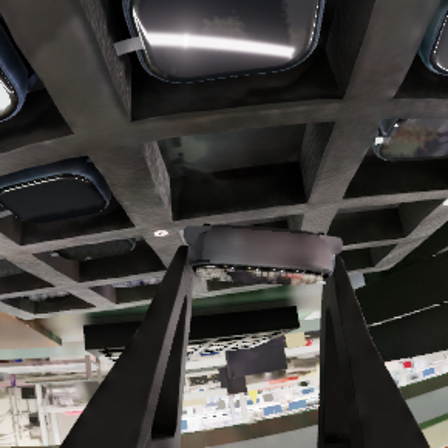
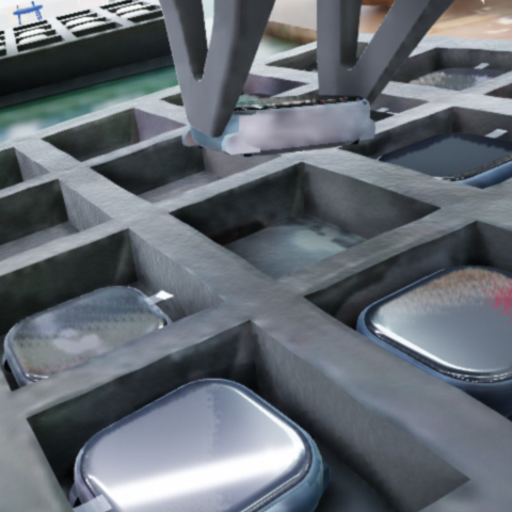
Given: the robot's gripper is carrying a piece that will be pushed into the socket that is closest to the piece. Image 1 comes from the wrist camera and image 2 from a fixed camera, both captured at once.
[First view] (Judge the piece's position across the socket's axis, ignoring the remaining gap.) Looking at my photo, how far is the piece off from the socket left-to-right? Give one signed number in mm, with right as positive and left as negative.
+4.4 mm
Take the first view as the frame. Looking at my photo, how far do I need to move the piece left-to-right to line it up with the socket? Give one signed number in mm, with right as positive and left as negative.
-4.4 mm
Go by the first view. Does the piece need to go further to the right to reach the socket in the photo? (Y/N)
N
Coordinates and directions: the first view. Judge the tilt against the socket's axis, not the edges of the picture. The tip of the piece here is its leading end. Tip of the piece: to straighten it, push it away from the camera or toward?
Away
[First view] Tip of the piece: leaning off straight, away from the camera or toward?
Toward
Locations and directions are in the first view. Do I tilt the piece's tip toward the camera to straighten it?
No.
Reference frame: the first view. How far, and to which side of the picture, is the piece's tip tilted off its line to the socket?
12° to the right
